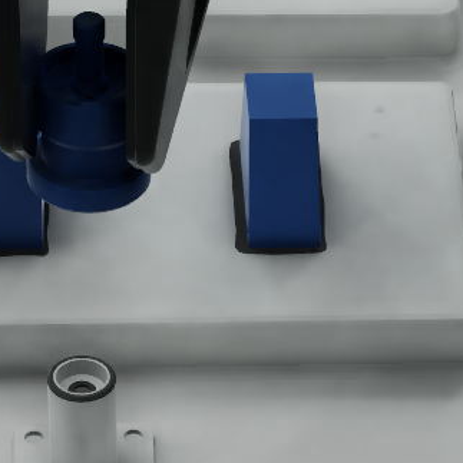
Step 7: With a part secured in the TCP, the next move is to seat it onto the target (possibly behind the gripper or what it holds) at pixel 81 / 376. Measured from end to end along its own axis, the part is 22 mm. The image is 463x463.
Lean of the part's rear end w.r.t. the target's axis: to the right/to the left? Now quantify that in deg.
1 degree right
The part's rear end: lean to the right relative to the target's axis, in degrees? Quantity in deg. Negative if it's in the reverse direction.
1
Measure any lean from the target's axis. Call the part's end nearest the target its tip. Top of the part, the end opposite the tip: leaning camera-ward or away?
Away
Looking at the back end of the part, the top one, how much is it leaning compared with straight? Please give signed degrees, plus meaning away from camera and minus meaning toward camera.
+3°
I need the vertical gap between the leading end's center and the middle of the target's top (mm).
33.6
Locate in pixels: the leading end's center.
[89, 179]
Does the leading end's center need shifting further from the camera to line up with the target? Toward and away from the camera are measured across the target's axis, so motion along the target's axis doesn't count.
Yes
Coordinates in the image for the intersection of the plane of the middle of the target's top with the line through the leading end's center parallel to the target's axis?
[94, 397]
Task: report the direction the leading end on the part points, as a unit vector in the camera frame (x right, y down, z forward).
[-0.08, 0.76, 0.64]
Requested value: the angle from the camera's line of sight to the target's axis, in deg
49
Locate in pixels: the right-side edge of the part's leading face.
[151, 179]
